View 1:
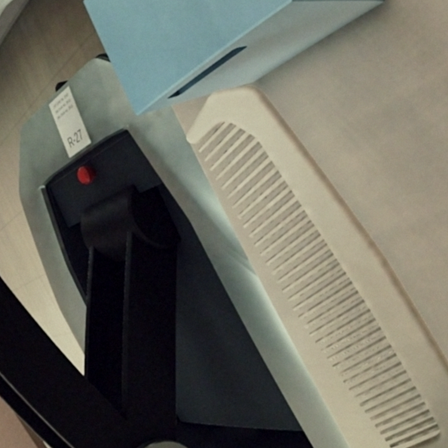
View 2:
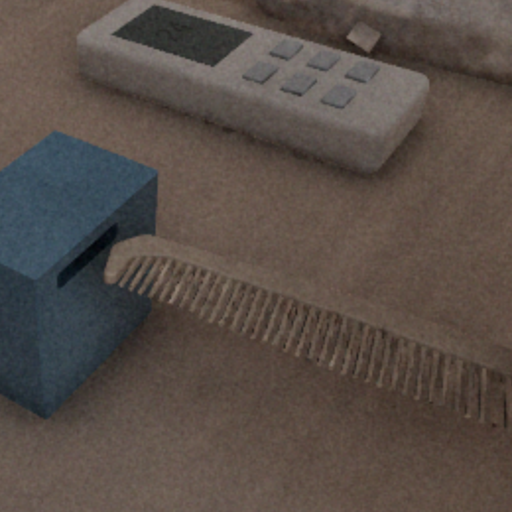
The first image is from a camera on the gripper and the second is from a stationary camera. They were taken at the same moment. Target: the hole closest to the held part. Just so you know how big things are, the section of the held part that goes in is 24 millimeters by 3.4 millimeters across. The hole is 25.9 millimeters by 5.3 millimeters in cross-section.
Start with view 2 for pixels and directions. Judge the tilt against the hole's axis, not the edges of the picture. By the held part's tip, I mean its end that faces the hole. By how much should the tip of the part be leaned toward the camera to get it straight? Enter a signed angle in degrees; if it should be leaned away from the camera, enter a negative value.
-5°
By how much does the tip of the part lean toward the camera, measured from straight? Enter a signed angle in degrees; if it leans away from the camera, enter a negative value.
5°
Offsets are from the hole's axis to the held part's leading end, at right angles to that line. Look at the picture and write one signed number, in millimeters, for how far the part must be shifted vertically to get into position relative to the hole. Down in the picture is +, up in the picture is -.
+3.6 mm
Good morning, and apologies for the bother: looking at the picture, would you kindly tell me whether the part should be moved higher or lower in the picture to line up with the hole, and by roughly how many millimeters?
Lower, by 3.6 mm
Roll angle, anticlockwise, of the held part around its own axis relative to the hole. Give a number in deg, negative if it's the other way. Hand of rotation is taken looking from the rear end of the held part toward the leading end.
-9
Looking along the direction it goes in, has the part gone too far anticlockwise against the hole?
No
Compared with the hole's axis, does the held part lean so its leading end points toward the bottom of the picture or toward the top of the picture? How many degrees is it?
Down, 4 degrees
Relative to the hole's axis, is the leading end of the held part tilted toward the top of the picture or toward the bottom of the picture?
Down
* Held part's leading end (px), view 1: (213, 93)
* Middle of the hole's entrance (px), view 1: (205, 73)
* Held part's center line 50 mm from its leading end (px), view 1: (329, 281)
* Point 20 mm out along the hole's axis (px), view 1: (243, 149)
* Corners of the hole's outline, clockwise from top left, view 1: (165, 99), (235, 47), (249, 45), (179, 95)
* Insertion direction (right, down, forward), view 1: [-0.45, -0.89, -0.04]
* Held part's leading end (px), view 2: (111, 249)
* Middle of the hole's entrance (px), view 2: (88, 255)
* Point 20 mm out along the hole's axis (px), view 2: (155, 285)
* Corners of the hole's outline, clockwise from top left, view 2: (56, 275), (117, 220), (117, 236), (57, 291)
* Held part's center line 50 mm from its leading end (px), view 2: (303, 319)
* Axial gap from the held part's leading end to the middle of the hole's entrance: 5.8 mm
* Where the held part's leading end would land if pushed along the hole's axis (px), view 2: (92, 241)
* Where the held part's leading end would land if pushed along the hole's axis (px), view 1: (201, 71)
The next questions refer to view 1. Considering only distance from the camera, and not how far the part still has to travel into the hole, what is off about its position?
It is too close to the camera
